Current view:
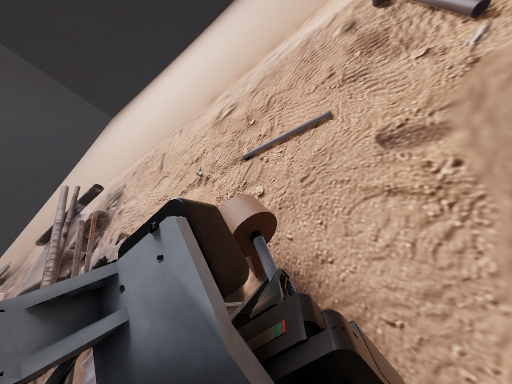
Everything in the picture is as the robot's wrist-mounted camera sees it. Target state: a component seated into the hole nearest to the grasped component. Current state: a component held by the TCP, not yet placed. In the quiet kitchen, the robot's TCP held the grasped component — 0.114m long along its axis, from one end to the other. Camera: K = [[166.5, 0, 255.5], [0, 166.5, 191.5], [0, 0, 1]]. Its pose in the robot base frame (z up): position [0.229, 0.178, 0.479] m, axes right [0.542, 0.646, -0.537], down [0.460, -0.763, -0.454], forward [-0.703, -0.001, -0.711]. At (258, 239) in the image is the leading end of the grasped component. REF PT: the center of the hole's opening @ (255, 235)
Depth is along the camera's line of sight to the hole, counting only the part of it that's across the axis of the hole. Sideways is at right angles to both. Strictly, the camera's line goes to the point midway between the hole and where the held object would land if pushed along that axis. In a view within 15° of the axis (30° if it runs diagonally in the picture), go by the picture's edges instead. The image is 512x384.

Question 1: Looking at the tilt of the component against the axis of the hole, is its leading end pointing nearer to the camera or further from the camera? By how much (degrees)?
2.7 degrees nearer

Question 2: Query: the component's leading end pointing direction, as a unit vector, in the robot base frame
[-0.97, 0.26, -0.02]

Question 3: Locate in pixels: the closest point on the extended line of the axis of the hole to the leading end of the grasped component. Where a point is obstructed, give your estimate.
(258, 239)

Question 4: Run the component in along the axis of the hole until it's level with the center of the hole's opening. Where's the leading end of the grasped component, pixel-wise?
(255, 235)

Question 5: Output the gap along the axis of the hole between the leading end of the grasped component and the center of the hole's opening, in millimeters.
6.3

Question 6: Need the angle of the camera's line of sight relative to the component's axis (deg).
61.0

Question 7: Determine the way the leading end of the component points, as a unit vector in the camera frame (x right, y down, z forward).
[-0.35, -0.64, 0.69]

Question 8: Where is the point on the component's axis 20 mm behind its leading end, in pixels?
(265, 255)

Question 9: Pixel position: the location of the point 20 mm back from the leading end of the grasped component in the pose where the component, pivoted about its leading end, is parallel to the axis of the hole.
(269, 252)

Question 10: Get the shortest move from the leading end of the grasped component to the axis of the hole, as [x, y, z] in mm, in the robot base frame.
[0.0, 0.0, -0.1]

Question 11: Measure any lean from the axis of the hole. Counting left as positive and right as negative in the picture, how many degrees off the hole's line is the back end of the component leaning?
14.9°

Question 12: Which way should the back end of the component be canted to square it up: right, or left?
It should be canted right.
